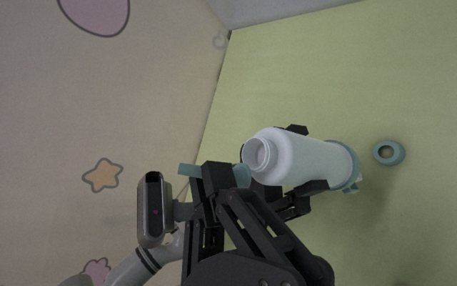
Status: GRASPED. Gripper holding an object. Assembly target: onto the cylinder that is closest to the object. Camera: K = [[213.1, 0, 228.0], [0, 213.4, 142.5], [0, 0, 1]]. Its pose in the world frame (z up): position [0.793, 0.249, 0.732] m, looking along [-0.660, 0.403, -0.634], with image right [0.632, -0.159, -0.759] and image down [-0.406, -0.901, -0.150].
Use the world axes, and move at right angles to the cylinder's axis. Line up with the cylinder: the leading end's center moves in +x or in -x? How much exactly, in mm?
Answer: +x, 14.3 mm
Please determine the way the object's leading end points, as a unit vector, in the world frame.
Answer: [0.03, -0.09, -1.00]
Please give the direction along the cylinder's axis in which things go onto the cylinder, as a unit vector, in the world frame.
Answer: [0.00, 0.00, -1.00]
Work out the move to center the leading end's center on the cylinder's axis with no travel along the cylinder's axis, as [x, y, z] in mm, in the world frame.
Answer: [14.3, 13.2, 0.0]
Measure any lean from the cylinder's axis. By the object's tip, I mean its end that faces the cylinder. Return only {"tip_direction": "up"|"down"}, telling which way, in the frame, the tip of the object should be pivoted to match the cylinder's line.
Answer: {"tip_direction": "up"}
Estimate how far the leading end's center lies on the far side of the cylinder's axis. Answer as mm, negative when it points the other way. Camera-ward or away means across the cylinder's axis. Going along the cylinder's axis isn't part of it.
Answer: +7.7
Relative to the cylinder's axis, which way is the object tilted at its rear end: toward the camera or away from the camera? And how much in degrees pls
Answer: away, 4°
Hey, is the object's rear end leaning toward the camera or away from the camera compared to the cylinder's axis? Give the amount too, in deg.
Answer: away, 4°
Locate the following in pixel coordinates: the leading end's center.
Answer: (240, 178)
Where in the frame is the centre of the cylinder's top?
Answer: (253, 153)
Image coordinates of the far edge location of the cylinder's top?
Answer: (240, 152)
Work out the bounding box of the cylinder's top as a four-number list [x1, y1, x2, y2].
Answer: [240, 136, 266, 171]
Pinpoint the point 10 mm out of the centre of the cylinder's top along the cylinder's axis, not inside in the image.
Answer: (242, 151)
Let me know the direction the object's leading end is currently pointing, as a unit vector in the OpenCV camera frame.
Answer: [0.79, 0.22, 0.58]
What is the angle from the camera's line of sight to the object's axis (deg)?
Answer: 50°
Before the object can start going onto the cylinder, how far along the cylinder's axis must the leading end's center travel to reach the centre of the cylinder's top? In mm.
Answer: 1.6 mm
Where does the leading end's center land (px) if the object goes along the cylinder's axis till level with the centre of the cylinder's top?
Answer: (242, 178)
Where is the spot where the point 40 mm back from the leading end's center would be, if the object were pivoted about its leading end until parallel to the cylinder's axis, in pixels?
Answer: (190, 175)
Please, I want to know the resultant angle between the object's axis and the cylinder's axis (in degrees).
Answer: 5°
